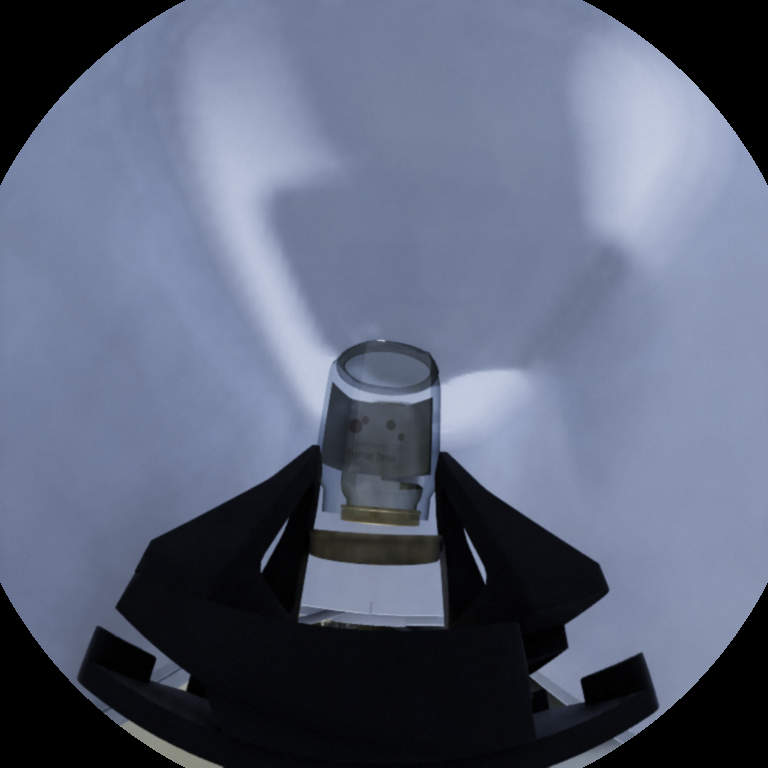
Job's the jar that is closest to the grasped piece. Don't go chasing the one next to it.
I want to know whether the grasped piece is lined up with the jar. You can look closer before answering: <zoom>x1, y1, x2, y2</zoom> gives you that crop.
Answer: <zoom>290, 460, 510, 680</zoom>
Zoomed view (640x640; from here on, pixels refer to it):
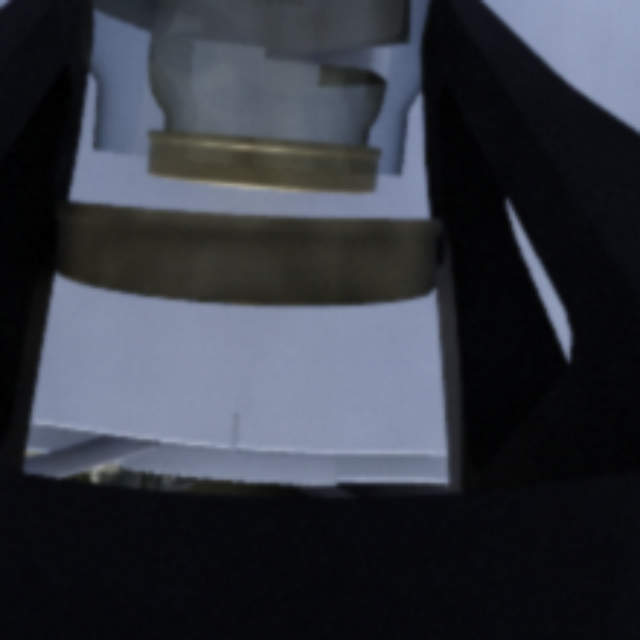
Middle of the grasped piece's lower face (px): [248, 216]
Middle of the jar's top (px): [247, 166]
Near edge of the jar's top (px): [246, 166]
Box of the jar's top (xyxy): [93, 149, 401, 176]
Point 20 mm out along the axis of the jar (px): [234, 310]
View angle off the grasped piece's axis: 90 degrees
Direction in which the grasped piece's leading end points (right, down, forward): [0.04, -0.87, 0.49]
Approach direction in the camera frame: [0.08, -0.90, 0.43]
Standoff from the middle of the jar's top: 6 mm
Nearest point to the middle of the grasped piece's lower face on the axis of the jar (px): [243, 213]
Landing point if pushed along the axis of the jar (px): [252, 167]
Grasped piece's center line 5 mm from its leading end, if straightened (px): [245, 254]
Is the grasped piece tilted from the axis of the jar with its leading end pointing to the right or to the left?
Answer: Left
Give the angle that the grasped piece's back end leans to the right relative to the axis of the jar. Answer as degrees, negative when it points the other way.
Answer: 2
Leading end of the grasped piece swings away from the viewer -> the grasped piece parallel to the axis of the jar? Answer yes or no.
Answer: No
